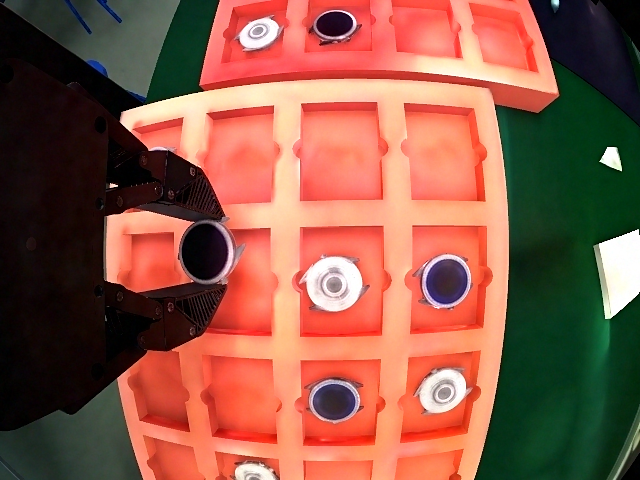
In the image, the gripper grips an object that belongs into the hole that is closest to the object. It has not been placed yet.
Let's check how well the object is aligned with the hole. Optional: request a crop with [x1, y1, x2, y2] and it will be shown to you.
[80, 120, 340, 380]
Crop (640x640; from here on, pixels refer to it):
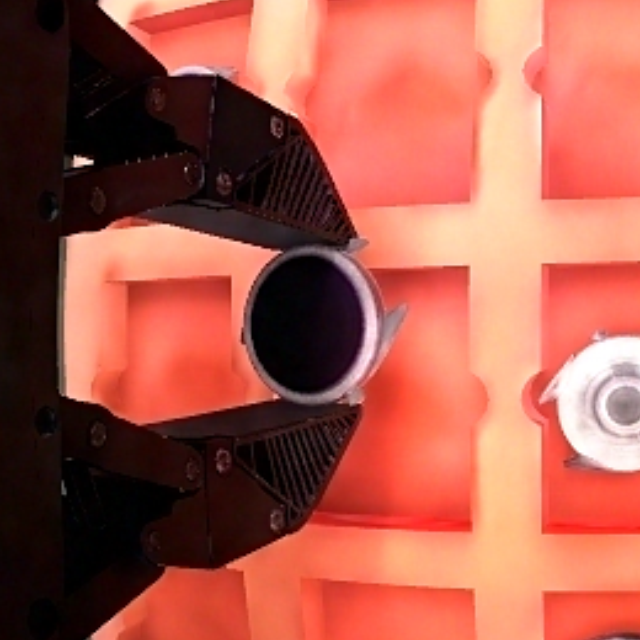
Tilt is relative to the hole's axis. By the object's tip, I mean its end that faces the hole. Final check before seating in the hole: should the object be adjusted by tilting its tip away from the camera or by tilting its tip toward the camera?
It should be adjusted by tilting its tip 4° away from the camera.
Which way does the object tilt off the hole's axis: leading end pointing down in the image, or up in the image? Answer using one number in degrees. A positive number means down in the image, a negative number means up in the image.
2
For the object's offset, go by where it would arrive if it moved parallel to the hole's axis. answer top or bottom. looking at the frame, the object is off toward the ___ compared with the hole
top
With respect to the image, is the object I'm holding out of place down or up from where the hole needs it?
up
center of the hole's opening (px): [375, 401]
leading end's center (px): [323, 325]
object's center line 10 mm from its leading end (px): [304, 324]
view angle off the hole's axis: 22°
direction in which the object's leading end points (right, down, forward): [0.16, 0.05, 0.99]
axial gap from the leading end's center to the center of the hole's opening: 29.2 mm
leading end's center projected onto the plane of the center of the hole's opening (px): [363, 324]
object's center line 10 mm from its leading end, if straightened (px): [307, 325]
